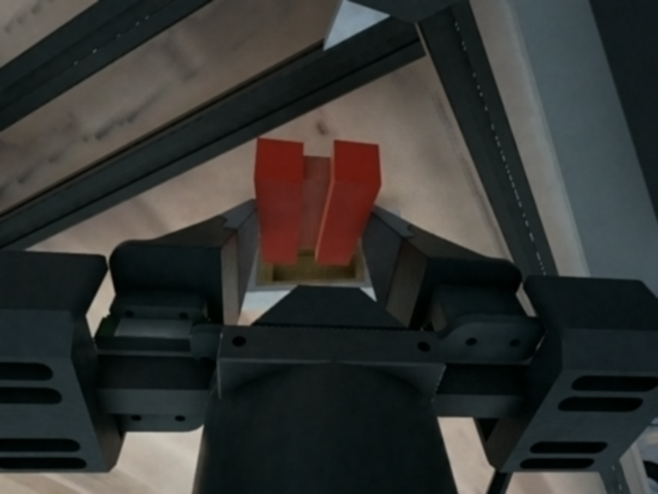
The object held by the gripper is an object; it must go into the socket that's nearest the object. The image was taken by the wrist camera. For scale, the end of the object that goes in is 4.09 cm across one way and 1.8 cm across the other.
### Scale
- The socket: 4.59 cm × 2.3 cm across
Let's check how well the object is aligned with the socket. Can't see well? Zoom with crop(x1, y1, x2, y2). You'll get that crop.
crop(230, 140, 450, 360)
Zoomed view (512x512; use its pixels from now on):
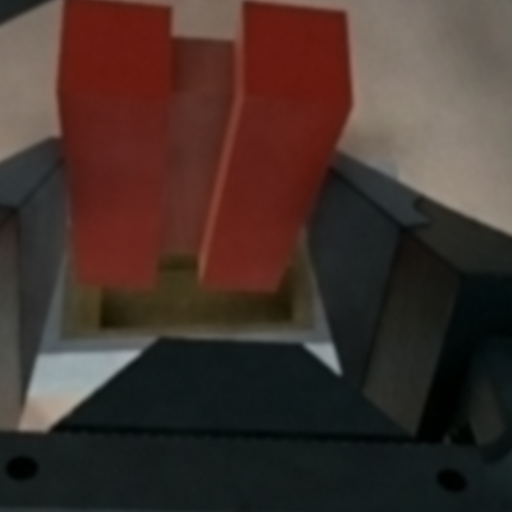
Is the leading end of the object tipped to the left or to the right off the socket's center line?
Left
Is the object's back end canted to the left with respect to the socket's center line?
No
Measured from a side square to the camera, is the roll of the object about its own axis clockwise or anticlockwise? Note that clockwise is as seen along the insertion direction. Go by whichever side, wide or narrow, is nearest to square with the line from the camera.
Anticlockwise
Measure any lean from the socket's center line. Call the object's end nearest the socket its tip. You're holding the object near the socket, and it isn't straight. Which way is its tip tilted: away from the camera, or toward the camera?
away
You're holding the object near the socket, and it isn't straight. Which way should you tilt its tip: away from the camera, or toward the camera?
toward
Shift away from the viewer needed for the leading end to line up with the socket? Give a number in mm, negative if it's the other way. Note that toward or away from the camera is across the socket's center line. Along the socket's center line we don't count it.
2.3
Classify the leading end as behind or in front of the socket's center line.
In front
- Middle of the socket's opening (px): (186, 277)
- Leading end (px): (177, 250)
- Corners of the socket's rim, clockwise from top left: (86, 236), (289, 227), (293, 321), (80, 330)
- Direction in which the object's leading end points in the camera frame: [-0.11, 0.46, 0.88]
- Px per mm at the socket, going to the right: 4.6
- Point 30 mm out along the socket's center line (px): (168, 209)
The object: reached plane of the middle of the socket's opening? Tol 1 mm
No
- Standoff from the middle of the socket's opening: 17.2 mm
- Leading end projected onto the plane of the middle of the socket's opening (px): (187, 287)
